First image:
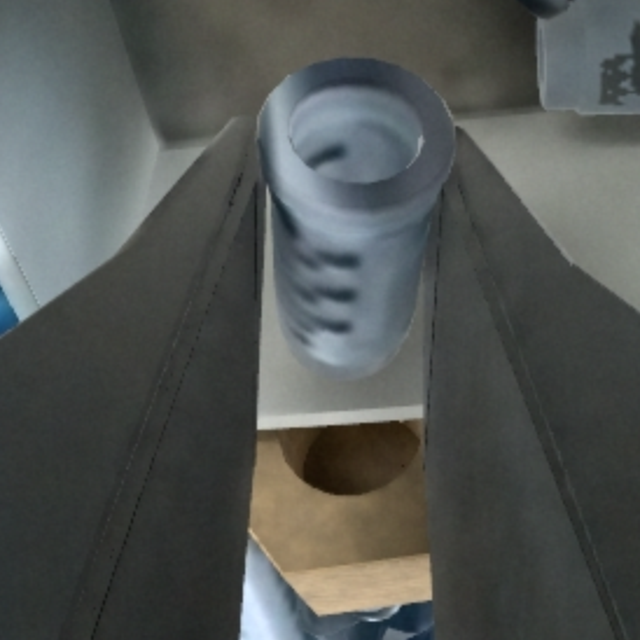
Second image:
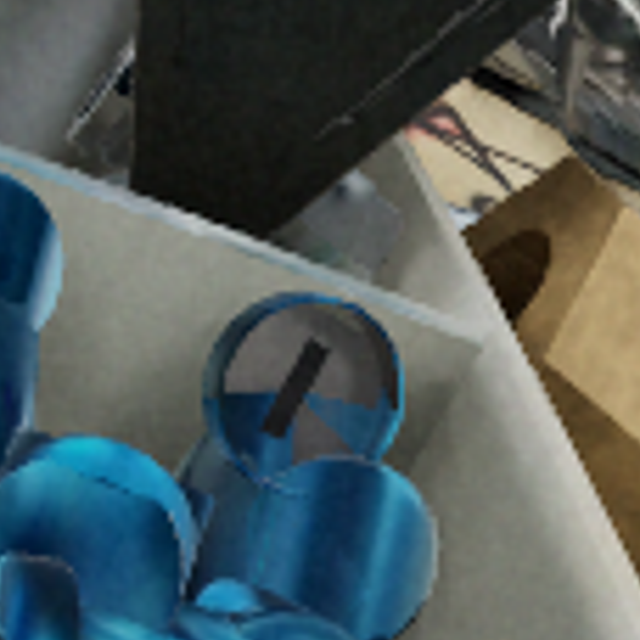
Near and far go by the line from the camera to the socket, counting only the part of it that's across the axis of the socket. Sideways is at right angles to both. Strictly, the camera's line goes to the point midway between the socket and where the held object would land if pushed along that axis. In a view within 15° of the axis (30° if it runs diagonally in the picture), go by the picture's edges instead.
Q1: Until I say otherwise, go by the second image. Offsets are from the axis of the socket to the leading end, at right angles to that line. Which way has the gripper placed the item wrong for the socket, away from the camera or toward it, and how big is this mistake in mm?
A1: Away from the camera, 1.9 mm.
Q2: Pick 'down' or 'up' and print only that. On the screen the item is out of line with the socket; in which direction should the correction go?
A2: up
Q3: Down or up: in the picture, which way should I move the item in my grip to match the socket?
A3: up
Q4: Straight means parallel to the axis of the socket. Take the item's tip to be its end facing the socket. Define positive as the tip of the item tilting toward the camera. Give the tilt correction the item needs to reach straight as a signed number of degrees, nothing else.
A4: -9
